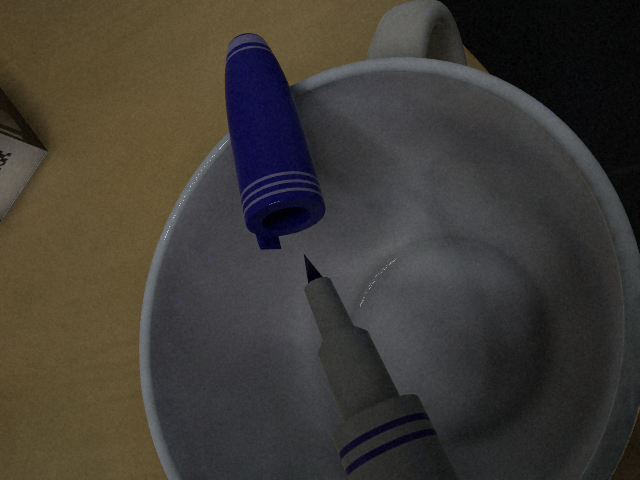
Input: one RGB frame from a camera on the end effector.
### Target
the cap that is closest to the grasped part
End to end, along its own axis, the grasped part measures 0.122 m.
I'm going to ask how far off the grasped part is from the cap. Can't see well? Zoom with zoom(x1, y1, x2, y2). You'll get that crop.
zoom(140, 100, 420, 380)
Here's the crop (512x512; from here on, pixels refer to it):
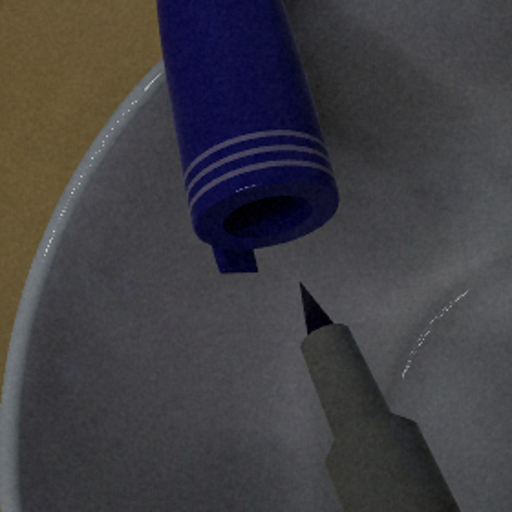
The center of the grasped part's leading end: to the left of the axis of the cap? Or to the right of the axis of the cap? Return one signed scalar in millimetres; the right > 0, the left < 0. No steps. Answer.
1.8
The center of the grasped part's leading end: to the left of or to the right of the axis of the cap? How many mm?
right, 1.8 mm
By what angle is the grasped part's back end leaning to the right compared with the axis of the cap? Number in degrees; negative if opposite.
9
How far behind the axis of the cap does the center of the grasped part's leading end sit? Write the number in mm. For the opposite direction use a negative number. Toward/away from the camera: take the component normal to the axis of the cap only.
-6.4
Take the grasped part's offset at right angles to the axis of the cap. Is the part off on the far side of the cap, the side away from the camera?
No
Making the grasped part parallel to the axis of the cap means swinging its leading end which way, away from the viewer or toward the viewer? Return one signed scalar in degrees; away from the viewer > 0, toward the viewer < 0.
-11
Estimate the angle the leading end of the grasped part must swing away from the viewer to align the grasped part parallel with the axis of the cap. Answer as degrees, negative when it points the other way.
-11
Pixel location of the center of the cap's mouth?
[268, 217]
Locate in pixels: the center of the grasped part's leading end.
[299, 280]
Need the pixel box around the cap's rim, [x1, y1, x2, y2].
[223, 195, 312, 238]
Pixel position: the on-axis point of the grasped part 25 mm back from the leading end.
[388, 482]
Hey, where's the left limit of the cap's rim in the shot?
[223, 228]
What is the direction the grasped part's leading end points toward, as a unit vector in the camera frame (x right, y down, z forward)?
[-0.36, -0.76, 0.53]
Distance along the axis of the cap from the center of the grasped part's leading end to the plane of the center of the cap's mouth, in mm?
11.3 mm
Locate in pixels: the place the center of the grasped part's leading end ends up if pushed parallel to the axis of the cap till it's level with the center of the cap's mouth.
[277, 191]
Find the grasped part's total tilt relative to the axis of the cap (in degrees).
14°
